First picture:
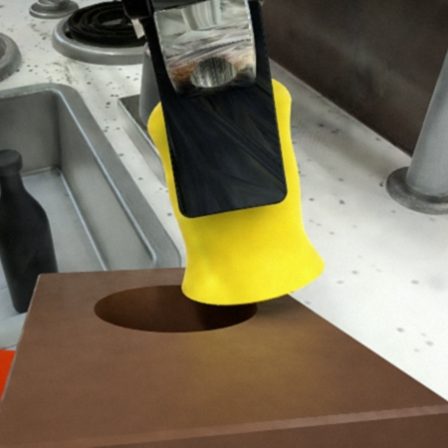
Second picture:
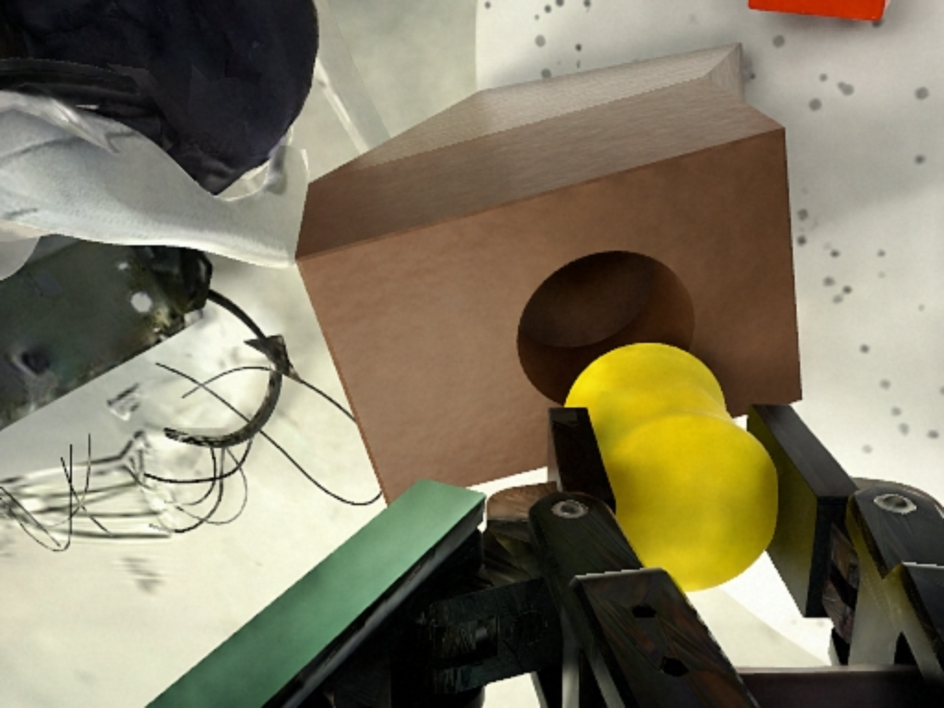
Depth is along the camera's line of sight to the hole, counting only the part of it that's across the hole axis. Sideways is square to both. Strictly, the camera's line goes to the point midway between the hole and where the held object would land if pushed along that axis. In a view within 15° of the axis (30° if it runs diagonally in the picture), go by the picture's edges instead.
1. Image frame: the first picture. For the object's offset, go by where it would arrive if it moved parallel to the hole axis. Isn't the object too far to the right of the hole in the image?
Yes

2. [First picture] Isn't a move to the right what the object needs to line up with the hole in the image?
No

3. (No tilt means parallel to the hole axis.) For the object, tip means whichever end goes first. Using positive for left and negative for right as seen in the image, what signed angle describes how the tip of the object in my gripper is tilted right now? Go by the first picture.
-12.0°

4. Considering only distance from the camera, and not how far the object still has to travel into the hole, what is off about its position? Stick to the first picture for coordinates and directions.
It is too far from the camera

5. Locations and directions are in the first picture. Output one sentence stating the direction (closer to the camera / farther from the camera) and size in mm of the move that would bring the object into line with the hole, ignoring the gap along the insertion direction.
Move it 8.5 mm closer to the camera.

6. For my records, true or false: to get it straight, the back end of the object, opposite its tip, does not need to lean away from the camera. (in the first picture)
False

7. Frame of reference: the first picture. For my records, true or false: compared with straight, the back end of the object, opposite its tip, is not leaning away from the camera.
True
